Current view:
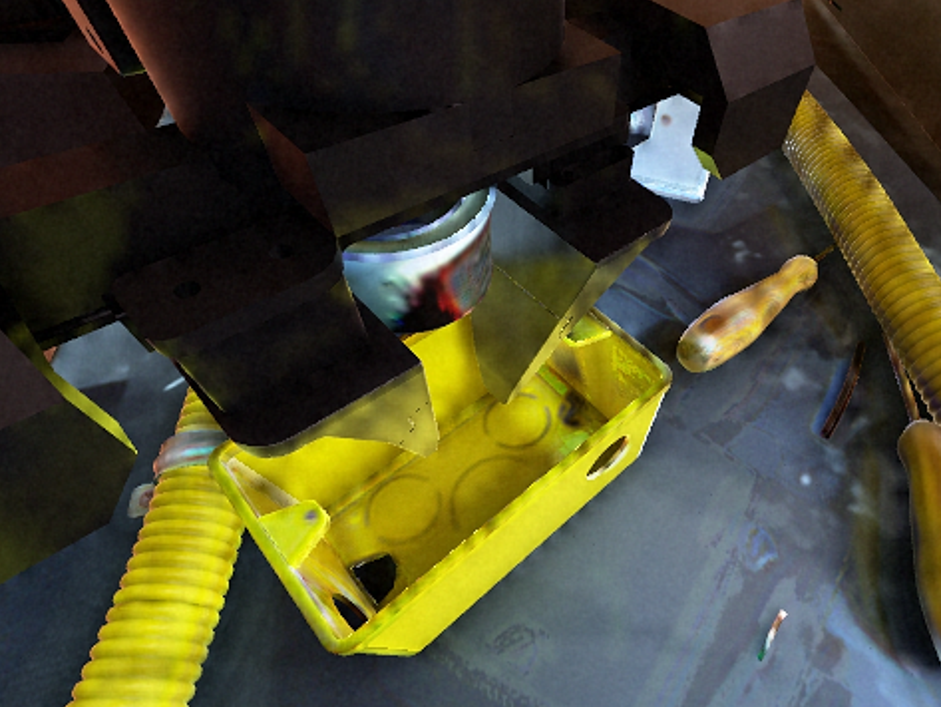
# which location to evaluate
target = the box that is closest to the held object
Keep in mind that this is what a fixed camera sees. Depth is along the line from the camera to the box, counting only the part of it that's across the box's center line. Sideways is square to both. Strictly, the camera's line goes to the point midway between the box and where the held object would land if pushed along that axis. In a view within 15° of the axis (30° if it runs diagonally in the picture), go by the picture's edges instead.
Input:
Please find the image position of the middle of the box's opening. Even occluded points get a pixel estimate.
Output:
(456, 411)

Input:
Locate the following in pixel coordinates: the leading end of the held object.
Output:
(412, 269)

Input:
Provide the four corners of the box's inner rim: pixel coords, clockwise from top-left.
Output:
(213, 457), (530, 263), (669, 371), (341, 643)

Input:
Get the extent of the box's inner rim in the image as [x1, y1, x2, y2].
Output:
[213, 263, 669, 643]

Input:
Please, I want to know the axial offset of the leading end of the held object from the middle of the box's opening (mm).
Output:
31.8

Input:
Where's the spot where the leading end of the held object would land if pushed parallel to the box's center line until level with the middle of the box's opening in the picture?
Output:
(443, 356)

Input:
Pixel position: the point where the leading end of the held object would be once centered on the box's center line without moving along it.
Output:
(425, 331)

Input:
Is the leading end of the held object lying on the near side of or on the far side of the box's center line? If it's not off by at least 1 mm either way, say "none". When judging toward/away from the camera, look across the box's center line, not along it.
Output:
far side

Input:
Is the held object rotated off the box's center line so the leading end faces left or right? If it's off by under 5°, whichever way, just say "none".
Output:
none

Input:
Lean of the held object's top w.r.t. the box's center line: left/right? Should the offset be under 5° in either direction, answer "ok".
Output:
ok

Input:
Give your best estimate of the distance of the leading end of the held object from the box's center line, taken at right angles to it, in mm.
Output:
20.3
